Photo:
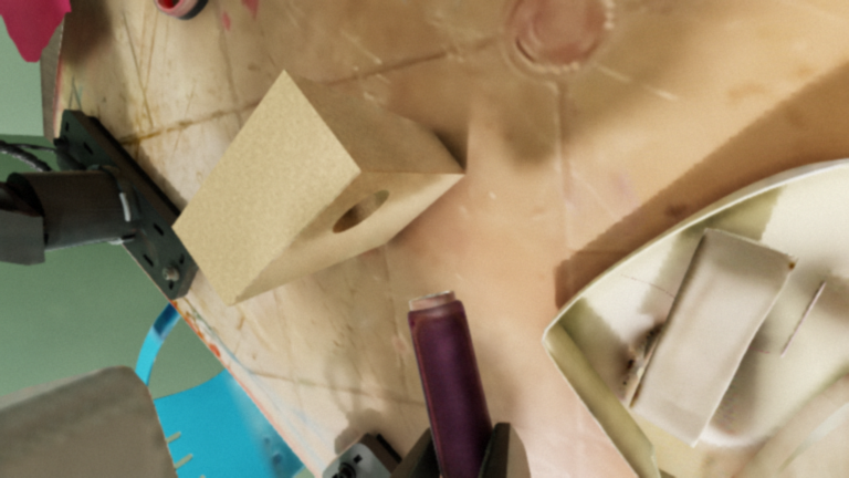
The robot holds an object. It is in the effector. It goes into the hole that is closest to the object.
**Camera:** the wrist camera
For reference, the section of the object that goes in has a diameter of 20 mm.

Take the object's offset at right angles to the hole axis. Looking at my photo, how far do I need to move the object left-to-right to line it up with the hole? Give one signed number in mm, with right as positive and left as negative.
-2 mm

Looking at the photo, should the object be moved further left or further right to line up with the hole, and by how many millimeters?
Further left, 2 mm

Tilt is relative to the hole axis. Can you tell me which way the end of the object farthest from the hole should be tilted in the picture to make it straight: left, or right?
Right
